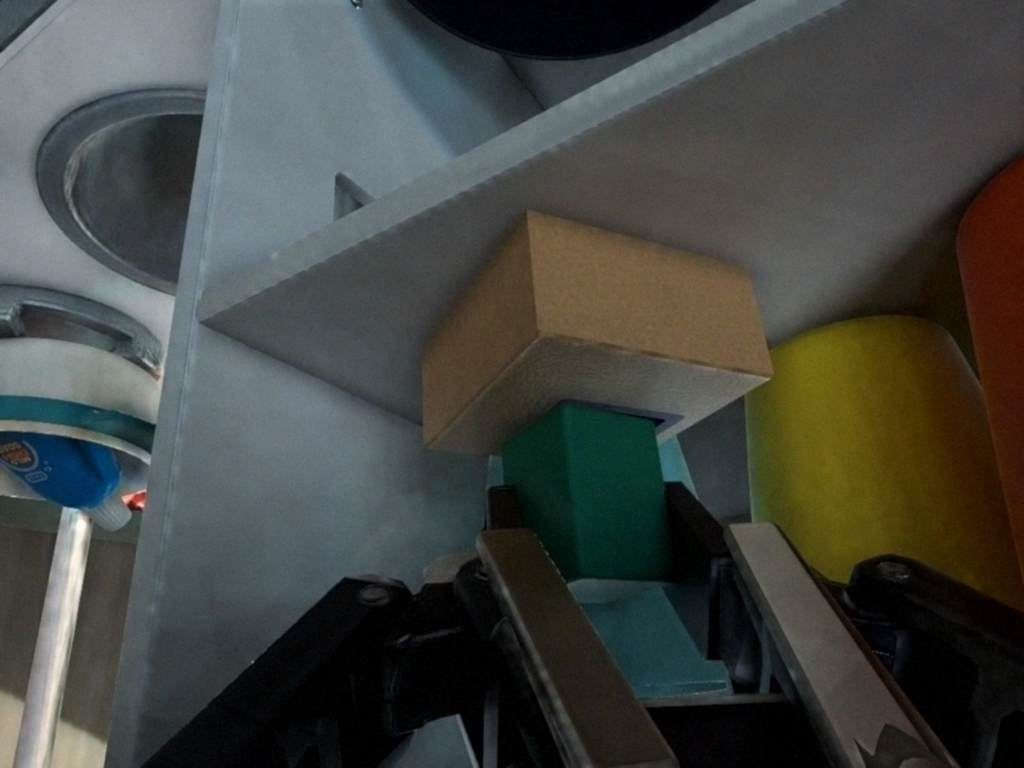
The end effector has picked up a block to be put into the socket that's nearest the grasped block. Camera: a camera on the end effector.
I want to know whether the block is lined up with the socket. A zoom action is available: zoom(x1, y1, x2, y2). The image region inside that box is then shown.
zoom(390, 310, 750, 670)
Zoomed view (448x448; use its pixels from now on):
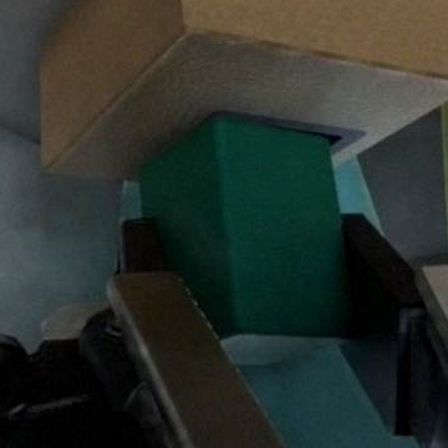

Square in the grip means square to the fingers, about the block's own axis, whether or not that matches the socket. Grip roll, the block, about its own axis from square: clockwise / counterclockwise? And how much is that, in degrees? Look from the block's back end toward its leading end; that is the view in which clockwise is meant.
Clockwise, 27 degrees

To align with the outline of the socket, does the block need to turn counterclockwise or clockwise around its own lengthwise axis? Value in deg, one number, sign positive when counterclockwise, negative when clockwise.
6

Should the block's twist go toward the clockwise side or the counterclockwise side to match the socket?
counterclockwise

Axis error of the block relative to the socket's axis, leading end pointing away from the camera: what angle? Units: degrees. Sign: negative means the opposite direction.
-1

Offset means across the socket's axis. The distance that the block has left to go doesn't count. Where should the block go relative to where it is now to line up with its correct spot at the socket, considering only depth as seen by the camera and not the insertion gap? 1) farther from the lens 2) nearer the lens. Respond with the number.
1

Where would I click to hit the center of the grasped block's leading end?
(231, 151)

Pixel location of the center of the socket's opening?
(248, 154)

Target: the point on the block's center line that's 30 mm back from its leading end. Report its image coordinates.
(250, 314)

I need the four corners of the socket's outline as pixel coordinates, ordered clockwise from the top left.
(156, 171), (223, 118), (346, 136), (269, 184)

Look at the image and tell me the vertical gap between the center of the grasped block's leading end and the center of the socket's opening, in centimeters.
0.2 cm

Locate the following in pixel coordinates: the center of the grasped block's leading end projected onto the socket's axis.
(249, 166)

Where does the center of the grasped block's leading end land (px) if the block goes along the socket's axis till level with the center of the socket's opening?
(229, 139)
